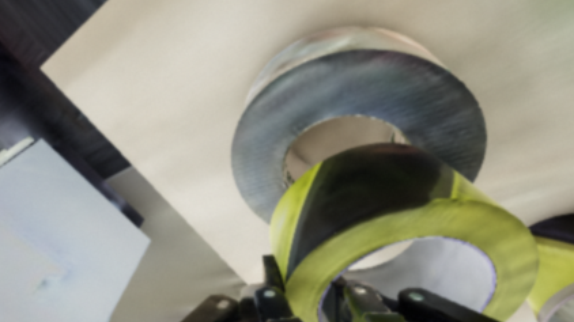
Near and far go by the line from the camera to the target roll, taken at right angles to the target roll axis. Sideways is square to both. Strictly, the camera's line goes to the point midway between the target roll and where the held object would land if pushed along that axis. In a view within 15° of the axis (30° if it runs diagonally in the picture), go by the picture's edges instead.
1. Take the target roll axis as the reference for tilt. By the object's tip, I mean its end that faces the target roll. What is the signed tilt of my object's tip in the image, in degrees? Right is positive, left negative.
-13.4°

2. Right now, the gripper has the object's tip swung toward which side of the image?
Left

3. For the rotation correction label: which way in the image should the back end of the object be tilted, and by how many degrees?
Left, 13.4°

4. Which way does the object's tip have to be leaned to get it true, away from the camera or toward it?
Toward

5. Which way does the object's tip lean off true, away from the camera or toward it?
Away

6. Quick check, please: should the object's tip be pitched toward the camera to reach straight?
Yes

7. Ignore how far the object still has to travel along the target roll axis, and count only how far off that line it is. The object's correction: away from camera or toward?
Toward the camera.

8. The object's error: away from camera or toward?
Away from the camera.

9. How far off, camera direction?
32.3 mm too far from the camera.

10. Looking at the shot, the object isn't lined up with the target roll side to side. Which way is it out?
Right

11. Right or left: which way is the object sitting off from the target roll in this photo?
right
